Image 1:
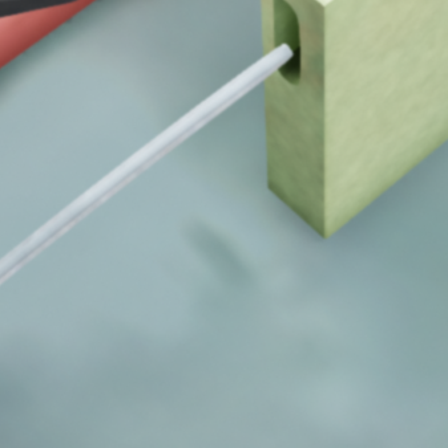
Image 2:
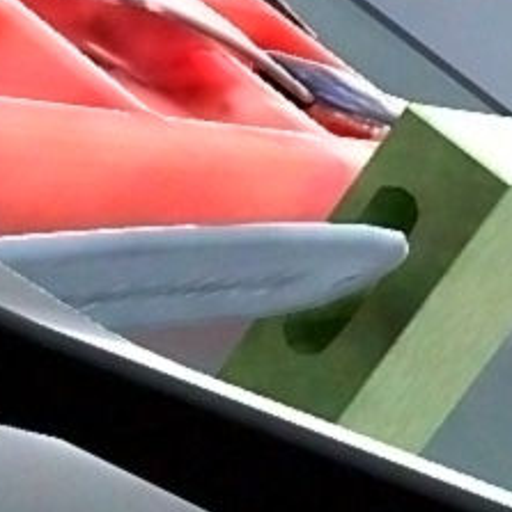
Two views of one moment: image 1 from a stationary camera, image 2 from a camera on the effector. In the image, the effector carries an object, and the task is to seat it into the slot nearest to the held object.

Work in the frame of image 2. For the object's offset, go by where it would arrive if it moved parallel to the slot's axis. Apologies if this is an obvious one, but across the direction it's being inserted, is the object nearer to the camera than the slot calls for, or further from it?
nearer

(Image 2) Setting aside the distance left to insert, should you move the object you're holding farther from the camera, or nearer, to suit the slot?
Farther
